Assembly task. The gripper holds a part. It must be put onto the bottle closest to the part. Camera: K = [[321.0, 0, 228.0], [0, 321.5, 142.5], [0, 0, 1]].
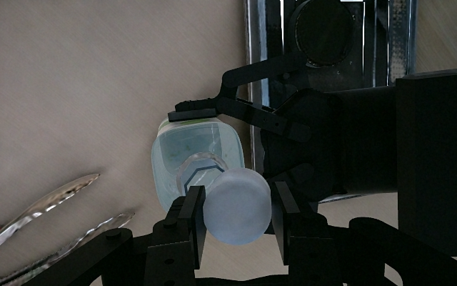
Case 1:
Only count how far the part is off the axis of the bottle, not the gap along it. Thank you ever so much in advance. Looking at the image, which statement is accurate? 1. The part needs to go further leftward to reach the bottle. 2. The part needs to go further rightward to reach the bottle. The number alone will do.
1
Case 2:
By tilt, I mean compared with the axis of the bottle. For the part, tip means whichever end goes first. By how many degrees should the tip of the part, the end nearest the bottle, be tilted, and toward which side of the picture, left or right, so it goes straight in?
16° to the left
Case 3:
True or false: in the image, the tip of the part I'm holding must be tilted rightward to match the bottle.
False
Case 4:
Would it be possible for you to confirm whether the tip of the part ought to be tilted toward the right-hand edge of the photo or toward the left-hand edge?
It ought to be tilted toward the left-hand edge.
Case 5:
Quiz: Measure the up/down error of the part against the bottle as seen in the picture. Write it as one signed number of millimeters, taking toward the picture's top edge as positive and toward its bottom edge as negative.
-2.4 mm
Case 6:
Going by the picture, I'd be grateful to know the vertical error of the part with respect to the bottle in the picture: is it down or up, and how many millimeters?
Down, 2.4 mm
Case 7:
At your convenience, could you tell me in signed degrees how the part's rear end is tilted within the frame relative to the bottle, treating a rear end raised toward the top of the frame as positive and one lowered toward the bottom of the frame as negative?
-2°
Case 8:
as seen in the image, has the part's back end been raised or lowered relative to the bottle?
it's been lowered.
